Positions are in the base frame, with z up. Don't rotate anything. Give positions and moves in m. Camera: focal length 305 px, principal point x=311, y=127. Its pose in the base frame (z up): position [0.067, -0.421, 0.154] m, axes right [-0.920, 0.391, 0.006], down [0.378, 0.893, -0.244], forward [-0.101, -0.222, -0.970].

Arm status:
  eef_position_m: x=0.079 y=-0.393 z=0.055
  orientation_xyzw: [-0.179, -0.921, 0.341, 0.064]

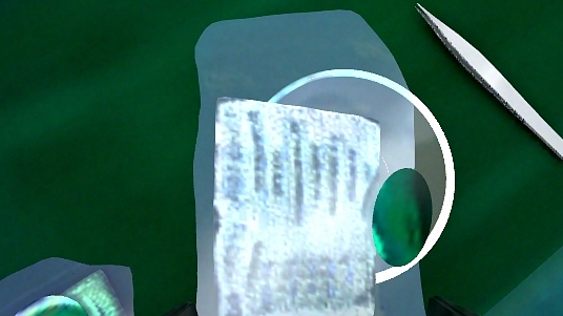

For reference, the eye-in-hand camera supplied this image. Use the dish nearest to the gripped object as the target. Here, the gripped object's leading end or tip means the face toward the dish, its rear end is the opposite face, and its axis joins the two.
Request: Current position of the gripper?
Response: x=0.079 y=-0.393 z=0.055
